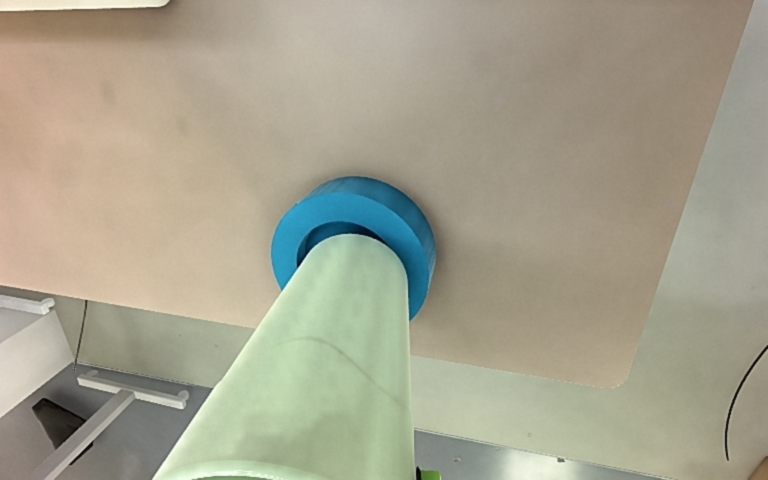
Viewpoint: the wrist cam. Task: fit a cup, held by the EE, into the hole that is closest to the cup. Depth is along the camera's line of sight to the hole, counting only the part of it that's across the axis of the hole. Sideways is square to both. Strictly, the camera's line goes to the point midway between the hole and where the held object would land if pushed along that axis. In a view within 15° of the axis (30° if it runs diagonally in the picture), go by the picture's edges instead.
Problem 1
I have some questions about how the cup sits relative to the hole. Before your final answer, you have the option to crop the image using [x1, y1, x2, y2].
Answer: [70, 40, 510, 480]
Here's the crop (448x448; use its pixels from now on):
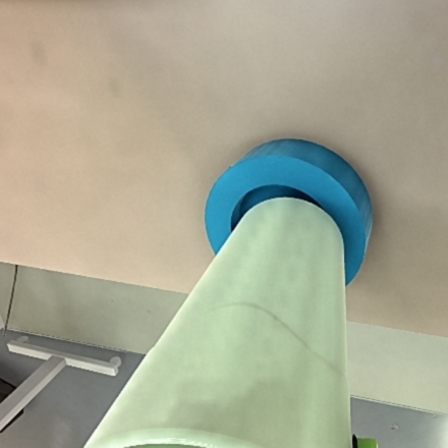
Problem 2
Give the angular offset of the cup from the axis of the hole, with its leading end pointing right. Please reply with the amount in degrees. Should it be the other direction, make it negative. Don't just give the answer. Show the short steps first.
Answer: Leading end at [289, 244]
50 mm back along its center line: [274, 296]
If it were straight, that would be at [261, 292]
The difference has a component of 13.5 px right
At about 1.93 px/mm, that's 13.5 / 1.93 = 7.0 mm
Its tail end leans asin(7.0 / 50) = 8° that way, so its leading end points left
So: -8
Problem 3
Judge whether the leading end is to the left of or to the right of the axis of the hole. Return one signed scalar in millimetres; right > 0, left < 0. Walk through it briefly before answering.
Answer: Leading end at [289, 244], hole at [281, 235]
Gap along the axis ≈ 6.3 mm
Pushed straight in, it lands at [292, 239]
Its miss has a component of 11.2 px right
Scale that way ≈ 1.59 px/mm
Offset = 11.2 / 1.59 = 7.0 mm
So: 7.0
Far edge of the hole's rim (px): [259, 272]
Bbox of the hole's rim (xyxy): [230, 184, 335, 281]
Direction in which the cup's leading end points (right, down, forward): [0.09, -0.46, 0.89]
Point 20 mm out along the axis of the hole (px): [271, 251]
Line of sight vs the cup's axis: 34°
